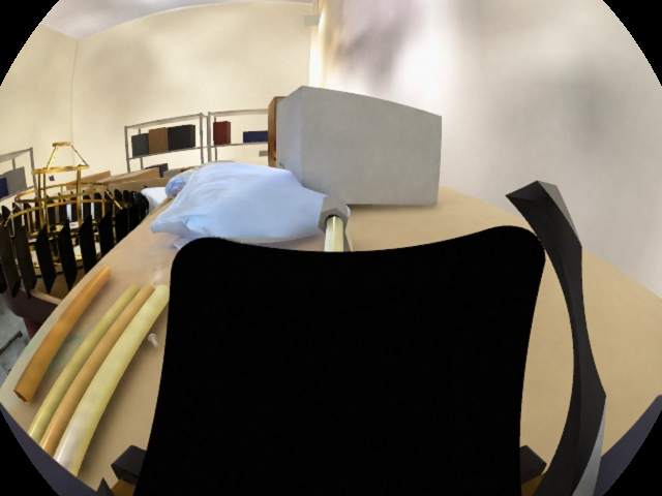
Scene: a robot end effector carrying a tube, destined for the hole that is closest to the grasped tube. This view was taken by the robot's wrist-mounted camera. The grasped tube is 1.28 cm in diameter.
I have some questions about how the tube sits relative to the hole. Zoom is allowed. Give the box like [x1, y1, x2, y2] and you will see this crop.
[290, 180, 400, 290]
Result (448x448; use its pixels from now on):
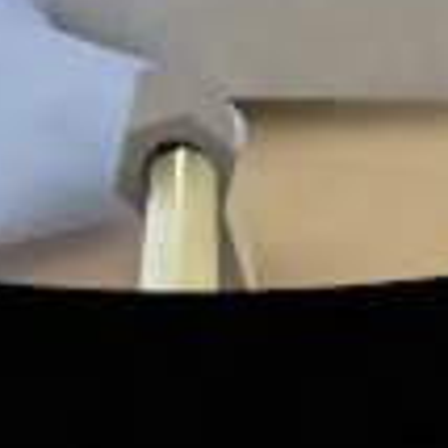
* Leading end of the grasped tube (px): (183, 178)
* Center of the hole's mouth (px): (175, 174)
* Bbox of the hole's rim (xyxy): [139, 140, 211, 207]
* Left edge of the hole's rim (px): (139, 173)
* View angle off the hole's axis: 19 degrees
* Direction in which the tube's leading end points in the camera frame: [0.03, -0.55, 0.83]
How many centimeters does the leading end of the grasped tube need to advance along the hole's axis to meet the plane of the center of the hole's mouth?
Unclear at this size: about 0.00 to 2.00 cm. A closer look would help.
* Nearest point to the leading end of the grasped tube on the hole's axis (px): (175, 177)
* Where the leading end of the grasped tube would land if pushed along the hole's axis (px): (183, 175)
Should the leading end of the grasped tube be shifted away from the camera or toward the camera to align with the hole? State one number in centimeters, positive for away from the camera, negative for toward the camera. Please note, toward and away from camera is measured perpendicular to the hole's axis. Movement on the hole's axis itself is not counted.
-0.01
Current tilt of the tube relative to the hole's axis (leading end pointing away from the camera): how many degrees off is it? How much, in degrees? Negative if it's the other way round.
-9
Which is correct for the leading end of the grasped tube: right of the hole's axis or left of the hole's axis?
Right
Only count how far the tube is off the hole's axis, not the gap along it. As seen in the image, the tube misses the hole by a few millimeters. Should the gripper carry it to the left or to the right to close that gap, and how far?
To the left, 1.6 mm
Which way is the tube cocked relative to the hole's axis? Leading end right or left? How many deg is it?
Right, 1 degree
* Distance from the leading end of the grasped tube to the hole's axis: 0.16 cm
